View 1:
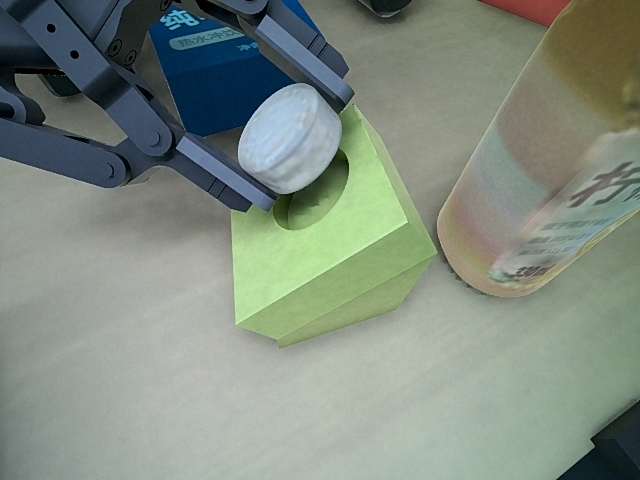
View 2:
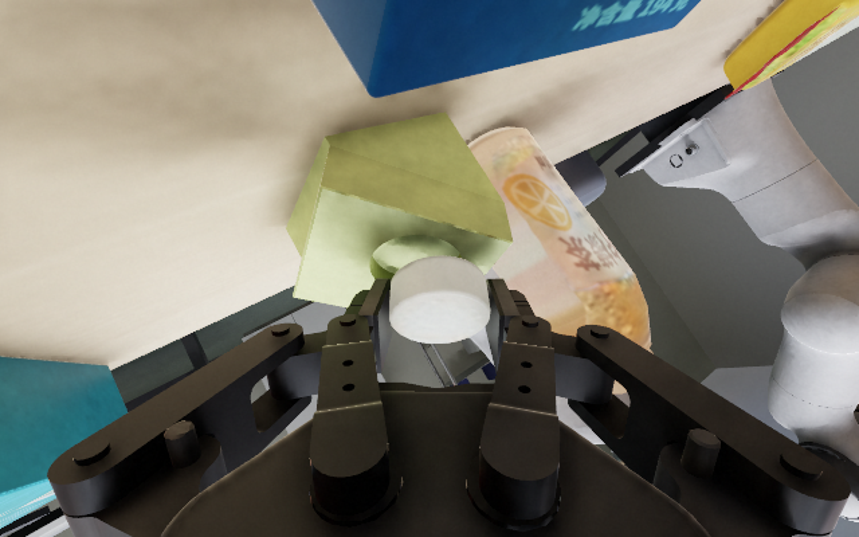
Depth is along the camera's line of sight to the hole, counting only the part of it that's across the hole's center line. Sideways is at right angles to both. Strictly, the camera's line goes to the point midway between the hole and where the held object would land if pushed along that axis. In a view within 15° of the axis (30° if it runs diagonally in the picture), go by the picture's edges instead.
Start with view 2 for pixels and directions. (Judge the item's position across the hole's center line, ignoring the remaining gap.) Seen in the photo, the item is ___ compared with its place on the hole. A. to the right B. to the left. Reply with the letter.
A
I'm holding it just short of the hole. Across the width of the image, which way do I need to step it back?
To the left.
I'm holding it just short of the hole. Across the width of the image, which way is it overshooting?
To the right.
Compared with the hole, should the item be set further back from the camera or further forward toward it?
Further back
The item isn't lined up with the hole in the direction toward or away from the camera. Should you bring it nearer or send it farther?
Farther
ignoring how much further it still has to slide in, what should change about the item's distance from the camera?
make it farther
